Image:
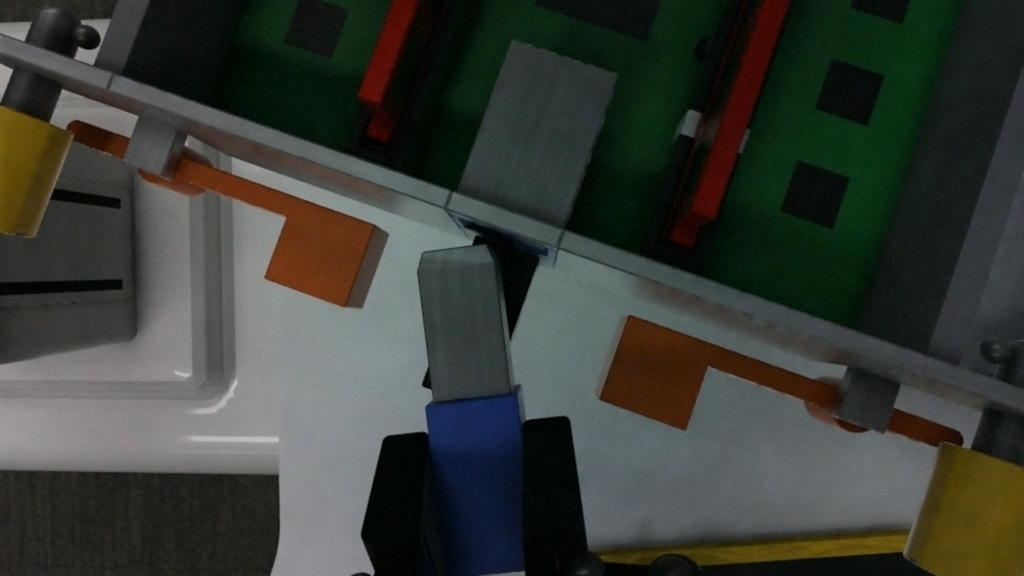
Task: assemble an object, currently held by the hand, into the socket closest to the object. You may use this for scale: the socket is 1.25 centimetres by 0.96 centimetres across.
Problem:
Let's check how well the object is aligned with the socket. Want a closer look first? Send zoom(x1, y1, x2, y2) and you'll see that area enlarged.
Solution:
zoom(190, 150, 590, 550)
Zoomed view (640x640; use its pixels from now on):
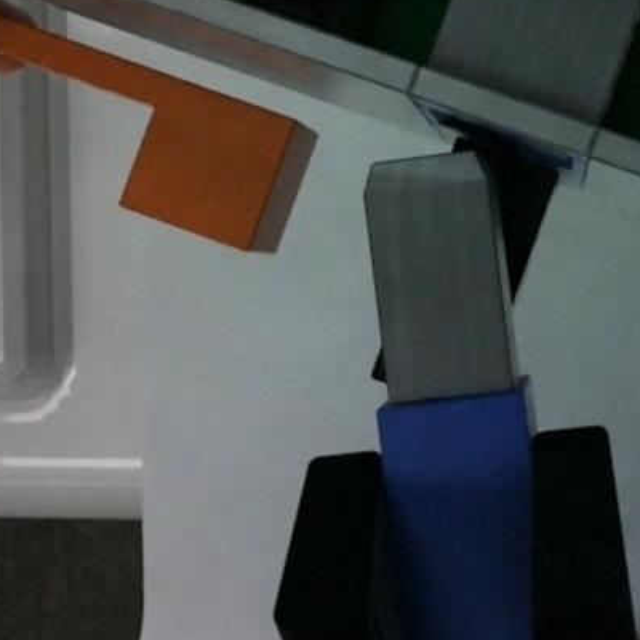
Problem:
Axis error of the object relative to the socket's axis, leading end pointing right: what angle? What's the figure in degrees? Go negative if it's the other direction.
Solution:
-27
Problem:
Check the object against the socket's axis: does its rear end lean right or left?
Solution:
Right
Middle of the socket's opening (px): (503, 140)
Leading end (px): (428, 157)
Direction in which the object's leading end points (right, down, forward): [-0.12, -0.99, 0.01]
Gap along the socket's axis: 4.2 mm
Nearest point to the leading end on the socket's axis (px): (489, 180)
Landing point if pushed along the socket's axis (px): (442, 117)
